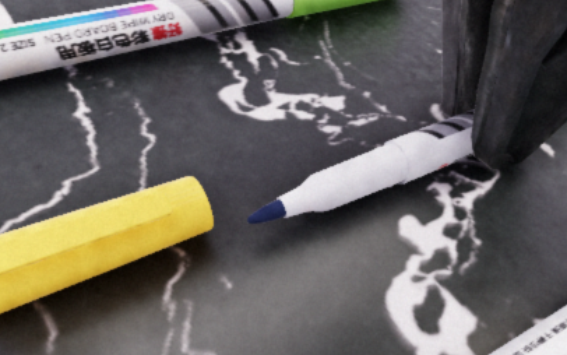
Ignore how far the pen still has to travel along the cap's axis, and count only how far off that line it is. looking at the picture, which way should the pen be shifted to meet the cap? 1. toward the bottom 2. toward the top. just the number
2
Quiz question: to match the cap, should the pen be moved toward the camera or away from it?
Away from it
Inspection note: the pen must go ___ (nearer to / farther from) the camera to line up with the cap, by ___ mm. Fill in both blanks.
Farther from, 4.8 mm
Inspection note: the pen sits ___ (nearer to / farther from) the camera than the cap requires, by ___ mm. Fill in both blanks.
Nearer to, 4.8 mm
